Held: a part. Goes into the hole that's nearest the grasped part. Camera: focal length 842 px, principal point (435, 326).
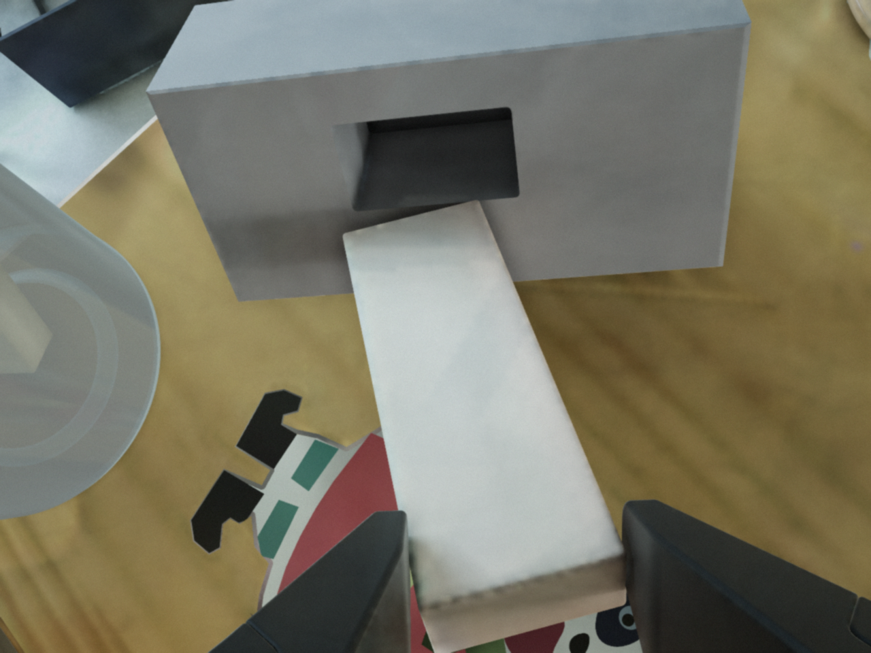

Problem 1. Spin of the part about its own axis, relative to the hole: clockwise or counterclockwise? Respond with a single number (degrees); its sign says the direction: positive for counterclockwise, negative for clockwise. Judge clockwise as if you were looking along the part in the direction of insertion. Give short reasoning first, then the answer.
Across its leading end, its midline runs from (349, 259) to (482, 225)
Matched to the hole, that would run from (349, 259) to (482, 226)
So it's rolled about 0°
=> 0

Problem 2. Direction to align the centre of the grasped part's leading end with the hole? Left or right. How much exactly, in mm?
Right, 0.4 mm

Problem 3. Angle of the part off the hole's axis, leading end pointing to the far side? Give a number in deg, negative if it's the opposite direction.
4

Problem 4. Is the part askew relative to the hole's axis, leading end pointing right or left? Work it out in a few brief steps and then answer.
Leading end at (416, 242)
50 mm back along its center line: (478, 447)
If it were straight, that would be at (391, 461)
The difference has a component of 85.1 px right
At about 6.8 px/mm, that's 85.1 / 6.8 = 12.5 mm
Its tail end leans asin(12.5 / 50) = 14° that way, so its leading end points left
=> Left

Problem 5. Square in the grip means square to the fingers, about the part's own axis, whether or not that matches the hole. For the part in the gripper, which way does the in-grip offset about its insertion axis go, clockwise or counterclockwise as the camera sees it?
counterclockwise

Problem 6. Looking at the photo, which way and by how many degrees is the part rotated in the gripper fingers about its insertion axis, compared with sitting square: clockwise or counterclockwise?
counterclockwise, 8°

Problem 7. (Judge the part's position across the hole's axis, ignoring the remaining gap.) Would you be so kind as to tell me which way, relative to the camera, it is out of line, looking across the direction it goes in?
Away from the camera

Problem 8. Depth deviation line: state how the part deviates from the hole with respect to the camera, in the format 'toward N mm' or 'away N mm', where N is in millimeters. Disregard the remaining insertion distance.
away 15.2 mm

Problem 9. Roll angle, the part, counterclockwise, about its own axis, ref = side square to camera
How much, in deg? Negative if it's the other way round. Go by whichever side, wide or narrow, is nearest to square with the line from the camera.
-4
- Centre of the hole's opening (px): (427, 162)
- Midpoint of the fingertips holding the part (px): (504, 546)
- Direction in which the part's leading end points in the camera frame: [-0.20, -0.67, 0.71]
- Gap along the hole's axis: 4.6 mm
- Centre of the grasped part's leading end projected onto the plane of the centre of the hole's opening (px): (418, 227)
